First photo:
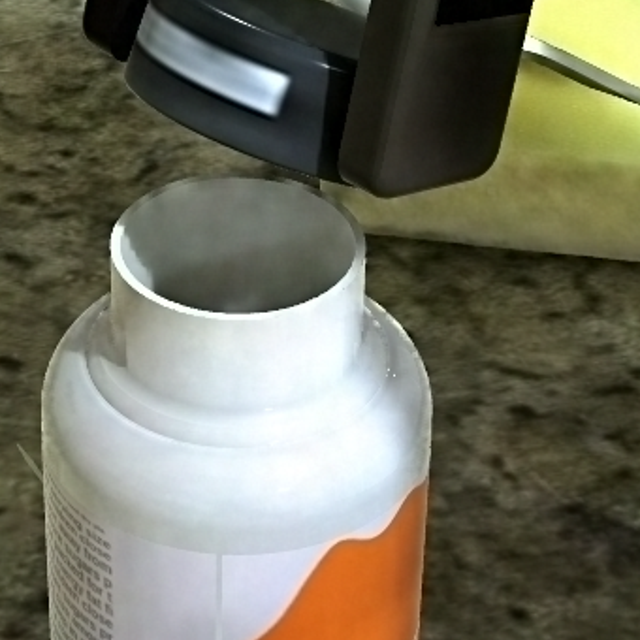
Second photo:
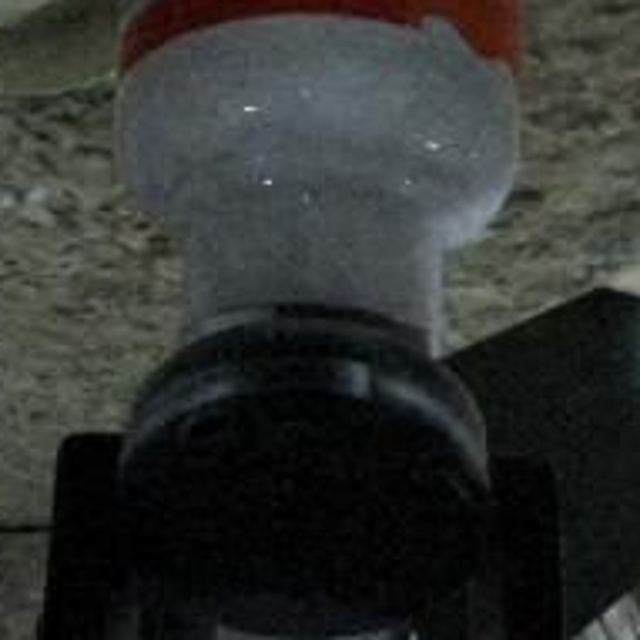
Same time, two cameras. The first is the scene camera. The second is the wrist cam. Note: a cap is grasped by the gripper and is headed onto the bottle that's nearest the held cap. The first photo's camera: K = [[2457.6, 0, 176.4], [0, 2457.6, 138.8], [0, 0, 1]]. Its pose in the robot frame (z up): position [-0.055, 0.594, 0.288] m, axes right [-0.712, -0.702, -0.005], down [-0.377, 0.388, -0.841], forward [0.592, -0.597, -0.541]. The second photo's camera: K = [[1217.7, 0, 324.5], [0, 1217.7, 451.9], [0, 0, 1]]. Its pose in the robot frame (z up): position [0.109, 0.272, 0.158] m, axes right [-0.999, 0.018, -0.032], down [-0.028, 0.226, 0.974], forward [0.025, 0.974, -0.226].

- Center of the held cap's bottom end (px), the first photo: (277, 130)
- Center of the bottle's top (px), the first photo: (237, 243)
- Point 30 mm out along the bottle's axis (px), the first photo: (240, 33)
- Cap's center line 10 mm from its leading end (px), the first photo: (305, 54)
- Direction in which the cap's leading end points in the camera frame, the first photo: [-0.32, 0.92, 0.22]
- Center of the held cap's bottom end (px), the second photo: (305, 445)
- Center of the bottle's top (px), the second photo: (309, 347)
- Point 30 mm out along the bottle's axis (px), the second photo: (299, 596)
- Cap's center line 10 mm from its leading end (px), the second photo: (302, 516)
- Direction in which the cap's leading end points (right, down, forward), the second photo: [0.02, -0.77, 0.64]
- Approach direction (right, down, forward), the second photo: [0.03, -0.97, 0.23]
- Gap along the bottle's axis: 14 mm
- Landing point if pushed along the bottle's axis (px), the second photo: (309, 329)
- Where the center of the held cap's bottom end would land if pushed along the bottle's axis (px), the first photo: (275, 222)
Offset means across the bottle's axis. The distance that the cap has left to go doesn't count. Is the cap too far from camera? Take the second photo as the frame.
No
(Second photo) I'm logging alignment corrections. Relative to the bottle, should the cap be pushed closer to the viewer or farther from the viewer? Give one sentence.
It should be pushed farther from the viewer.
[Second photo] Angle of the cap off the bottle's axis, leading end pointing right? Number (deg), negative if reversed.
0
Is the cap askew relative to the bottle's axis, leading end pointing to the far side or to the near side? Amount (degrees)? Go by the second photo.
Far side, 27°
